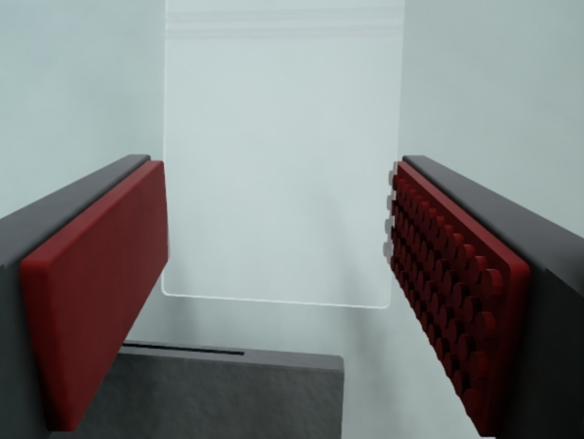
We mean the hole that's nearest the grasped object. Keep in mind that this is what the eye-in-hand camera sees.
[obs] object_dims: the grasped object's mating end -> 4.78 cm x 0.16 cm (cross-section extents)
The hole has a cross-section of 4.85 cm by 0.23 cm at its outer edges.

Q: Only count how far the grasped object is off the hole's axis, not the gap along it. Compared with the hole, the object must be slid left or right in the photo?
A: Left

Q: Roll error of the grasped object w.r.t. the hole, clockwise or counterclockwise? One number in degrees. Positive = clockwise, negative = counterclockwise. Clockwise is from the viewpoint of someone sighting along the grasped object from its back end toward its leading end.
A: 2

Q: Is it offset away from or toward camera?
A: Toward

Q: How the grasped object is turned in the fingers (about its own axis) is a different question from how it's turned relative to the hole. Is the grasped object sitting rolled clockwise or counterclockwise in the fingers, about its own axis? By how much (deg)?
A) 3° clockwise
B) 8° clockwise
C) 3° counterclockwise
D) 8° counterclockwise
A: B

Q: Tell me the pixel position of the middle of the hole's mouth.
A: [133, 345]

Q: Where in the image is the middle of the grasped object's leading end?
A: [272, 301]

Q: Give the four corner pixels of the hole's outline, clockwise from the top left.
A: [26, 338], [32, 336], [245, 352], [243, 355]

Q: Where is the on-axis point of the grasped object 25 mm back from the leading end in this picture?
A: [275, 180]

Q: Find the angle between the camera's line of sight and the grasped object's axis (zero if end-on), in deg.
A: 78

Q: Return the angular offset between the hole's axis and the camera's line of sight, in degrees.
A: 74

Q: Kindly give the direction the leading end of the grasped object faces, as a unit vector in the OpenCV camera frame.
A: [-0.03, 1.00, 0.08]

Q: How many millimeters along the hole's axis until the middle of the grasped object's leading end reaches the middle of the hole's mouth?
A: 11.6 mm

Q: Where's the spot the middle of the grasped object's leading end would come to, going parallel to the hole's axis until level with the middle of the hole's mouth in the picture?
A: [269, 355]
